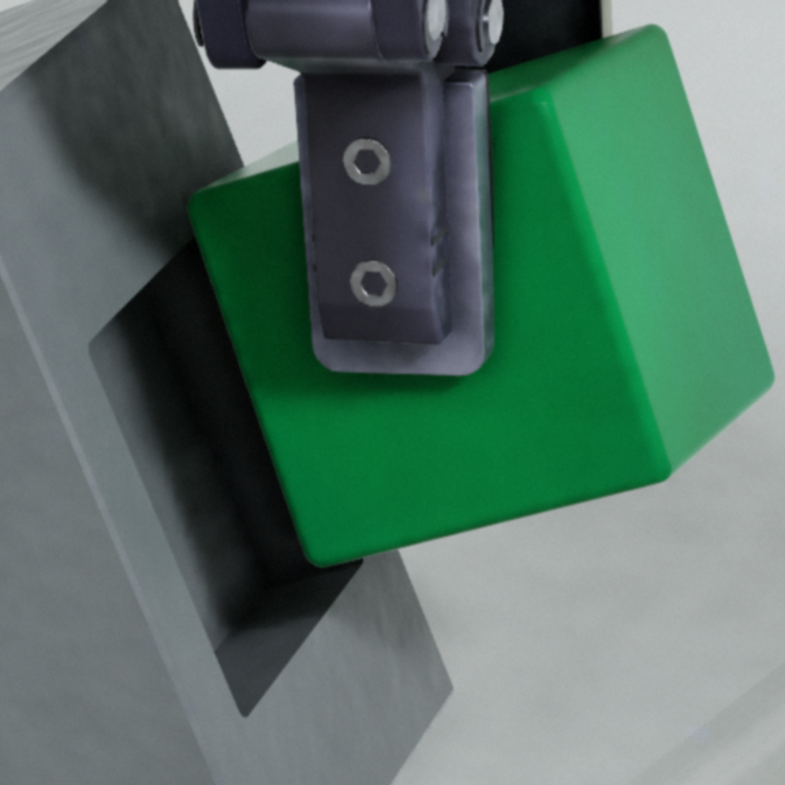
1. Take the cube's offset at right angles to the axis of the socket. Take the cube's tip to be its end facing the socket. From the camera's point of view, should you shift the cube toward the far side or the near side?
The near side
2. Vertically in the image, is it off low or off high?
High
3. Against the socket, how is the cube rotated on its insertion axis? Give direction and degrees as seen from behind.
Clockwise 8°
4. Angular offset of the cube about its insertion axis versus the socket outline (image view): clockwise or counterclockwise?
clockwise
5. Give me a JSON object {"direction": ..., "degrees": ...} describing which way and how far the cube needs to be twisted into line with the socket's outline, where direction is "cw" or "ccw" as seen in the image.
{"direction": "ccw", "degrees": 8}
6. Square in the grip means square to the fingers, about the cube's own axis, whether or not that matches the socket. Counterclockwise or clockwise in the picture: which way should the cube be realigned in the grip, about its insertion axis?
counterclockwise
